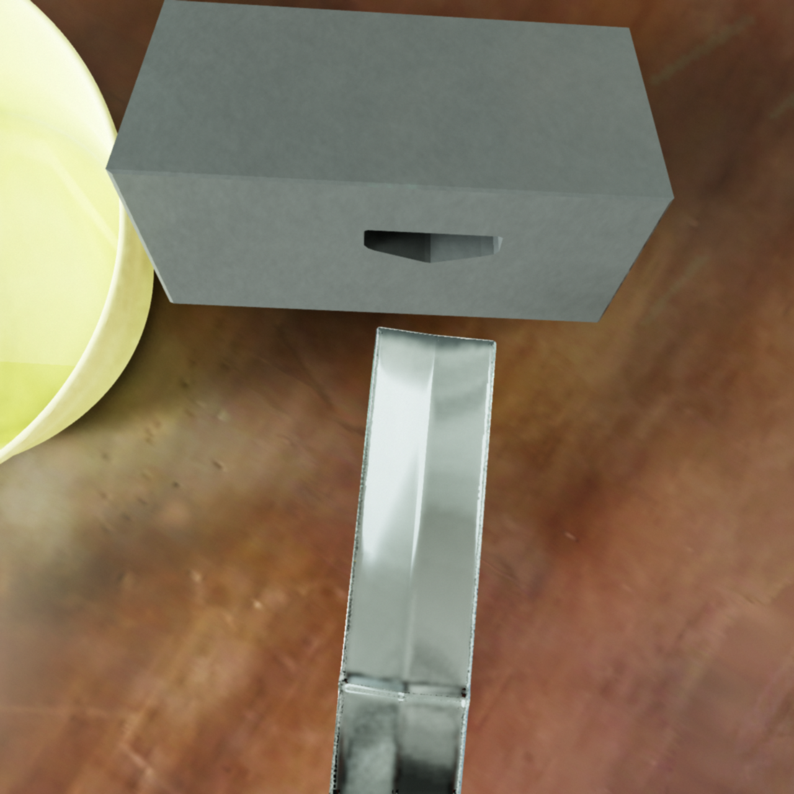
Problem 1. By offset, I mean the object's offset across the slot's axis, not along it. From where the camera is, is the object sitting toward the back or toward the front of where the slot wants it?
back

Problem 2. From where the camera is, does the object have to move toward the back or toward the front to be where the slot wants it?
front

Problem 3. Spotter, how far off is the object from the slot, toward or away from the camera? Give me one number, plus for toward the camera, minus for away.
-2.8 mm

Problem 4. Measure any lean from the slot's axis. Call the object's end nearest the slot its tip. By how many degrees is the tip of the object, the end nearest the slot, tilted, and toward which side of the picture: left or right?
4° to the right

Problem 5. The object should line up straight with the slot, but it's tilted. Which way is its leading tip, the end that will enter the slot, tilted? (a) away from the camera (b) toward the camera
a

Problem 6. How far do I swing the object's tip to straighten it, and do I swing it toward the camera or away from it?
10°, toward the camera
